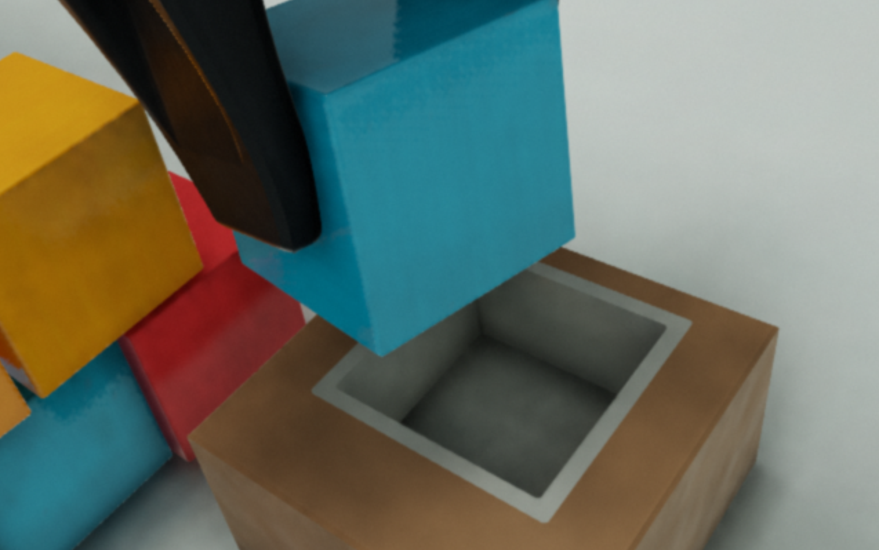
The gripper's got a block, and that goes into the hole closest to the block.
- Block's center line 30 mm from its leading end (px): (370, 79)
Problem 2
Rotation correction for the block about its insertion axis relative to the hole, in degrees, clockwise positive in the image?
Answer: -11.8
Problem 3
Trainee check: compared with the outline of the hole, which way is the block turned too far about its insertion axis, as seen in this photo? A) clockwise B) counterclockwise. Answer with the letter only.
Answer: A
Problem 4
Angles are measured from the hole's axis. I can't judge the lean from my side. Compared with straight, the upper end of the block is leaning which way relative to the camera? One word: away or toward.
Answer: away
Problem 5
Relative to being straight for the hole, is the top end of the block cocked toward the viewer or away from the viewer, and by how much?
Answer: Away from the viewer, 9.9°
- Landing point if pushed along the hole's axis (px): (418, 335)
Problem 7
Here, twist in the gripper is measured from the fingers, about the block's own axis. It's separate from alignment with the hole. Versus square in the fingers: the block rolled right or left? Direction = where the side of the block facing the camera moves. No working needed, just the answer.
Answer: Left
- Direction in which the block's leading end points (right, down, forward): [0.17, 0.84, 0.51]
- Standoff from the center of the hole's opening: 19.7 mm
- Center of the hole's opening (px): (500, 356)
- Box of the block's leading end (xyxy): [241, 172, 577, 360]
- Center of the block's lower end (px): (403, 252)
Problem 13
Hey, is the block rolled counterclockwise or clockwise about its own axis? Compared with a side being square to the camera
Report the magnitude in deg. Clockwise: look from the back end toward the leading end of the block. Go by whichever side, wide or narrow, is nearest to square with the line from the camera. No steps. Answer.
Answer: Counterclockwise, 33.2°
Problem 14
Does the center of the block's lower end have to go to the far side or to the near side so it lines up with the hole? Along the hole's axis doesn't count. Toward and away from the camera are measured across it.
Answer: Near side
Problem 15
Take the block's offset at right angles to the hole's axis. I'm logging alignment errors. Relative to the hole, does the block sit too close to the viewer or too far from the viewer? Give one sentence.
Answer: It sits too far from the viewer.
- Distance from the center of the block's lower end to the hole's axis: 15.4 mm
